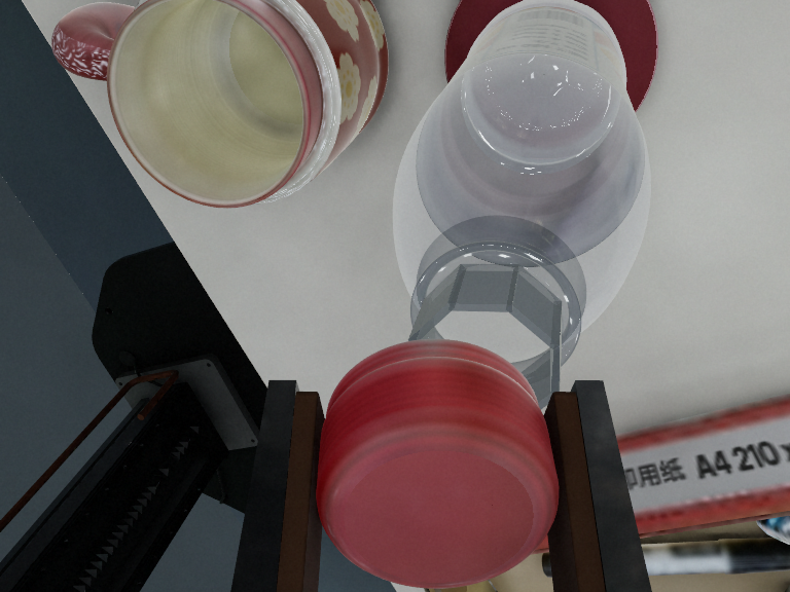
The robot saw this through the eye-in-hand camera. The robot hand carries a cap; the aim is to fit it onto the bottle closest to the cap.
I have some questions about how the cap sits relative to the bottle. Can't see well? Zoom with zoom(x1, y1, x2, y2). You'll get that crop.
zoom(260, 80, 690, 510)
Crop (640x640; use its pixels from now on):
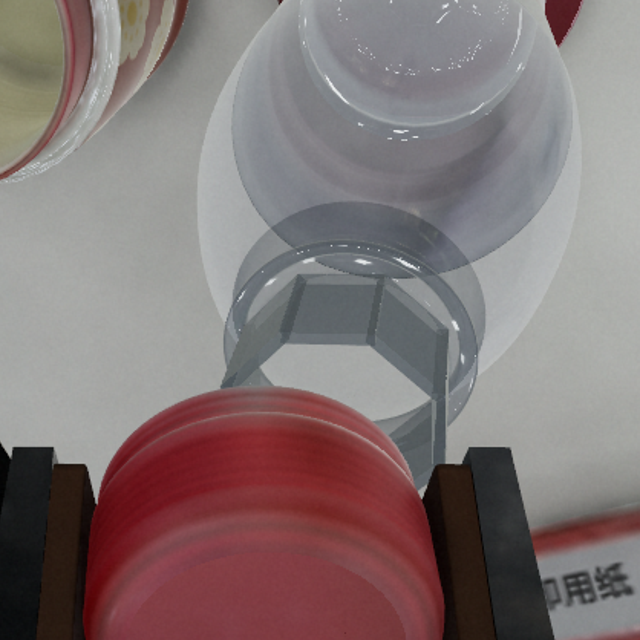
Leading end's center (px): [256, 513]
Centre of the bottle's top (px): [331, 429]
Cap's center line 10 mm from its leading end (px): [260, 586]
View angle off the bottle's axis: 36°
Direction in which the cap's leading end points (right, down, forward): [0.01, -0.51, 0.86]
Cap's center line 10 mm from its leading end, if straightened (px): [236, 584]
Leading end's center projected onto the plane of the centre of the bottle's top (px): [284, 413]

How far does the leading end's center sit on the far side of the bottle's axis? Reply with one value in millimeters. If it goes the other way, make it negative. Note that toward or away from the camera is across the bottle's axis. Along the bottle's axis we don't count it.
-0.5

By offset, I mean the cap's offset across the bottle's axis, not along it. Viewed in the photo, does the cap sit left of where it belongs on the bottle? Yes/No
Yes

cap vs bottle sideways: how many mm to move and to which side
5.6 mm, right

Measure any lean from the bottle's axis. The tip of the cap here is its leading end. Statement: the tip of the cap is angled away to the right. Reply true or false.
false

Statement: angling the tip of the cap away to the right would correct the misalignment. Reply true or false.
true
